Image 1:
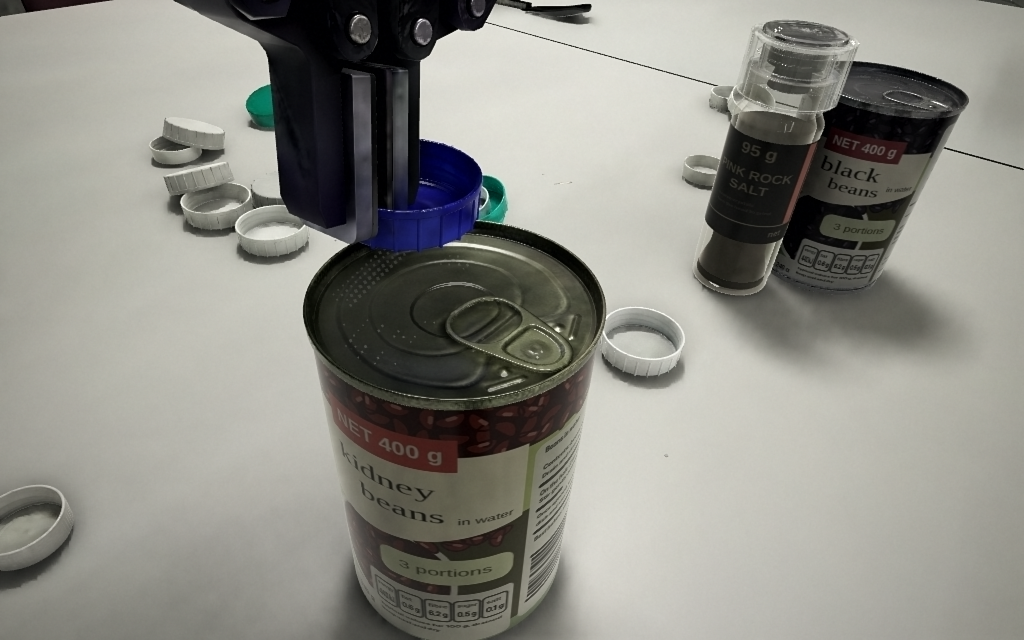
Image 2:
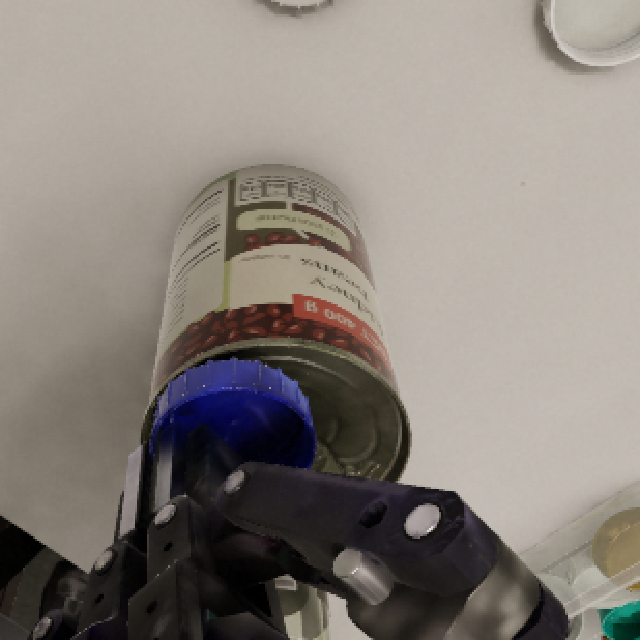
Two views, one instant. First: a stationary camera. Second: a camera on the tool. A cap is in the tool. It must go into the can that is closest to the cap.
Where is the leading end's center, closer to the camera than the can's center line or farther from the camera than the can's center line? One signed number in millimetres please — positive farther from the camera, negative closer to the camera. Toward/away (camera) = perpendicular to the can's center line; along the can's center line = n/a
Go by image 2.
-23
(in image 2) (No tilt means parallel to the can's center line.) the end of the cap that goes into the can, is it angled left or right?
left
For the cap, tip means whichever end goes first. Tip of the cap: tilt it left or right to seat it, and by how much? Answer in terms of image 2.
Right by 2°
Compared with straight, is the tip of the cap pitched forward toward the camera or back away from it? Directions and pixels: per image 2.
The tip is pitched forward toward the camera.
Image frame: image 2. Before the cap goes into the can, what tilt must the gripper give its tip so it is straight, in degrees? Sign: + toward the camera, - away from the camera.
-2°
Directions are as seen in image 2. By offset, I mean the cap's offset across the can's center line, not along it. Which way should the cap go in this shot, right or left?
It should go right.
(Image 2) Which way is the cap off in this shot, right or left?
It's off to the left.
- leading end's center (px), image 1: (404, 211)
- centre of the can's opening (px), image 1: (457, 293)
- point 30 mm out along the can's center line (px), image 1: (457, 184)
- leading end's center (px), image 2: (232, 417)
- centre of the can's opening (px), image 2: (274, 451)
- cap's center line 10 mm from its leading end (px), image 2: (232, 445)
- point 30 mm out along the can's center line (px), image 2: (276, 535)
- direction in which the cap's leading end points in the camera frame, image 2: [0.03, -0.66, 0.75]
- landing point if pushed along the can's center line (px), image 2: (233, 388)
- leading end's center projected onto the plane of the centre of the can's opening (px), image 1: (407, 247)
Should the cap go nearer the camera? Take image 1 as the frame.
Yes
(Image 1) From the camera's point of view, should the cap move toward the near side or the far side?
Toward the near side.
